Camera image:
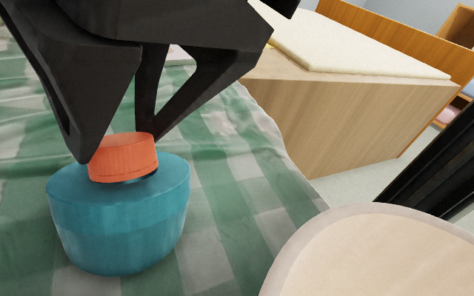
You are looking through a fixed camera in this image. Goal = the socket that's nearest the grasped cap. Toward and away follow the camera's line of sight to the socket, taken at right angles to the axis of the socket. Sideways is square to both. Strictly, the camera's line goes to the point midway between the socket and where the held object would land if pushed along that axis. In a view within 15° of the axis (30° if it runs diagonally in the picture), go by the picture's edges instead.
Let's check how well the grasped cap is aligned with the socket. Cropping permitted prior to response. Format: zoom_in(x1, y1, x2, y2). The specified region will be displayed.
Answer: zoom_in(40, 110, 180, 250)
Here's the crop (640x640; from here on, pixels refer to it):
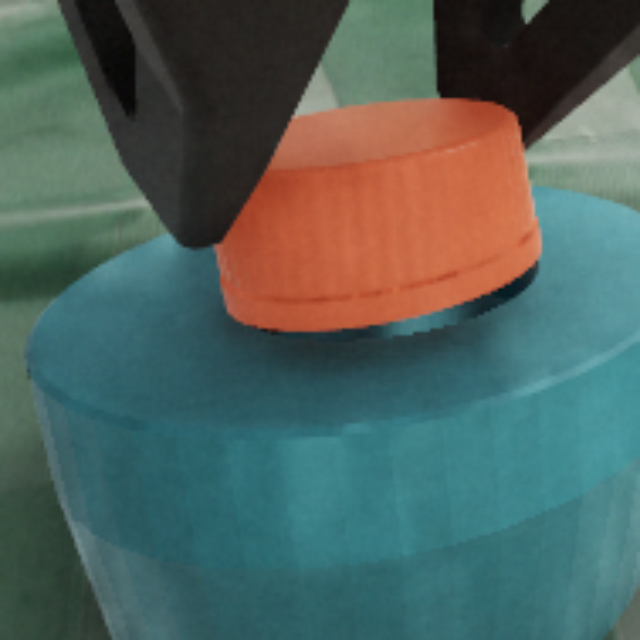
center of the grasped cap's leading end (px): (391,268)
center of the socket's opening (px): (391,275)
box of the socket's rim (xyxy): [229, 224, 539, 340]
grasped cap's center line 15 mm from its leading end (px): (367,142)
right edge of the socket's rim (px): (538,256)
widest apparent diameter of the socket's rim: 314 px
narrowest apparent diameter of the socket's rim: 110 px
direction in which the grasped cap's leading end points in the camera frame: [0.05, 0.96, 0.29]
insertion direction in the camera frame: [-0.05, 0.95, 0.32]
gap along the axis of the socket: 0.0035 m
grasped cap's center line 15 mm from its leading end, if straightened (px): (378,143)
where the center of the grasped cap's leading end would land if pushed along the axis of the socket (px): (395,296)

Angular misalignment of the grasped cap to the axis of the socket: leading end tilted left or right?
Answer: right

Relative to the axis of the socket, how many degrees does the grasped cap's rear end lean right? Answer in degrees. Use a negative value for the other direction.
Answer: -4

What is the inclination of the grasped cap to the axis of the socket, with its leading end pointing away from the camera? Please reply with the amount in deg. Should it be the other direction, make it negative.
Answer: -4

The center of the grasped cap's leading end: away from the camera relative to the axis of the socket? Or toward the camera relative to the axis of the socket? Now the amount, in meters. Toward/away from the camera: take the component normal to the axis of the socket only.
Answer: toward, 0.0064 m

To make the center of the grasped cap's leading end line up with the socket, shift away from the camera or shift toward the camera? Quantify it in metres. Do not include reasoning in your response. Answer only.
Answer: away, 0.0064 m

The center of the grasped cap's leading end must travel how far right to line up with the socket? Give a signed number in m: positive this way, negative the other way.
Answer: -0.0001
